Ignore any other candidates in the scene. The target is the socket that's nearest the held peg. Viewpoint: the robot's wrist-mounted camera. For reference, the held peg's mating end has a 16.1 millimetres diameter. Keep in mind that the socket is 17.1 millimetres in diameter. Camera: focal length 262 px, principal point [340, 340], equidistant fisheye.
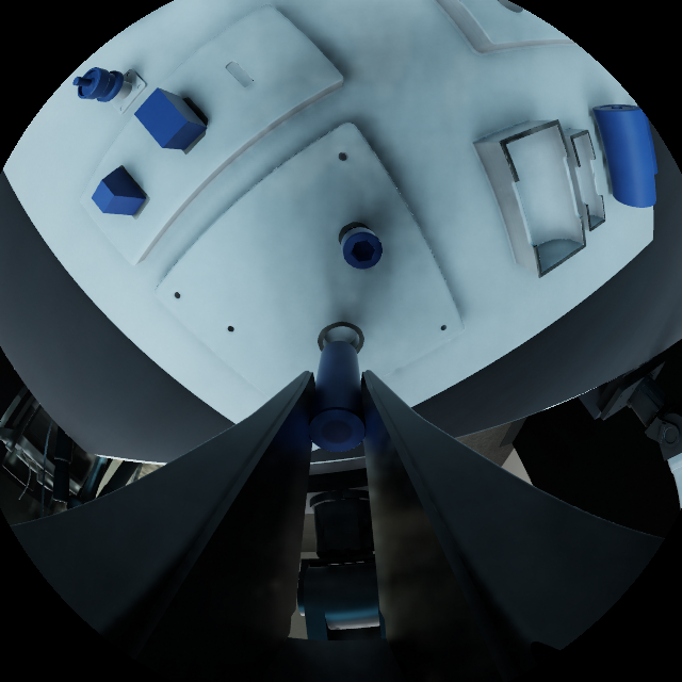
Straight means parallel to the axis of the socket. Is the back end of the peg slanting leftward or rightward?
It slants leftward.
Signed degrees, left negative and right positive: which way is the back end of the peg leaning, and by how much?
-3°
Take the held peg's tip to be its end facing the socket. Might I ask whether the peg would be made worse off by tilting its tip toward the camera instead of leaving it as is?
No
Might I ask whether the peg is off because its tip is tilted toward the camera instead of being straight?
No
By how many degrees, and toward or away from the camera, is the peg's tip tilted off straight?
16 degrees, away from the camera.
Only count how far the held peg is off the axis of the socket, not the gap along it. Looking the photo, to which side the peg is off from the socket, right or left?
Left
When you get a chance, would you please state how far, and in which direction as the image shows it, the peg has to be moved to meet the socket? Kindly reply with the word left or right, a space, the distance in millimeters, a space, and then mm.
right 1.9 mm
